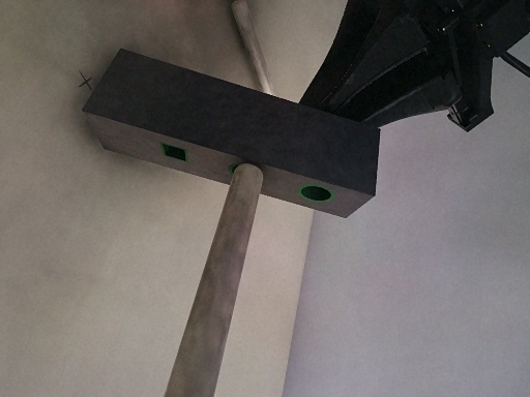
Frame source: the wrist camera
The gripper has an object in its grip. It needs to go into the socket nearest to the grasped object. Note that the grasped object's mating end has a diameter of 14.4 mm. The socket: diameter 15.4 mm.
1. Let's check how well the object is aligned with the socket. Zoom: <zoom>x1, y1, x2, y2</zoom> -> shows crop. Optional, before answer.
<zoom>170, 120, 330, 280</zoom>
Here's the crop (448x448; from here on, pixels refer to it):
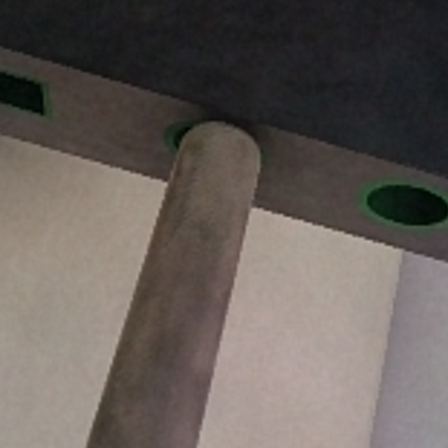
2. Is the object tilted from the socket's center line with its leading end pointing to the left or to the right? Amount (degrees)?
left, 1°
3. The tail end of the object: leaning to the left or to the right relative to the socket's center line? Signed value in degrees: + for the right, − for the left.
1
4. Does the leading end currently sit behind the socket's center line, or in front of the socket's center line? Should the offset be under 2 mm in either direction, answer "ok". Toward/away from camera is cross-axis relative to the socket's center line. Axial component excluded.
in front
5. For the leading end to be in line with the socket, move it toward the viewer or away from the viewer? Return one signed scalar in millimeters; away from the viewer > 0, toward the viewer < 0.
5.2
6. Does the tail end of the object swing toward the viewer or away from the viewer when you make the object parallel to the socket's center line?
away
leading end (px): [223, 144]
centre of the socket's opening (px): [214, 149]
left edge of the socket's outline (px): [173, 137]
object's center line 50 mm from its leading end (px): [154, 400]
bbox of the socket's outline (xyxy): [173, 126, 255, 171]
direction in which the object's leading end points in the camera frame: [0.16, -0.77, 0.62]
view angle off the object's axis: 47°
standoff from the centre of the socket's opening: 1.3 mm
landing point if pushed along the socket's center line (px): [225, 138]
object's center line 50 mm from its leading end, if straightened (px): [142, 424]
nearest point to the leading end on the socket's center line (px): [212, 155]
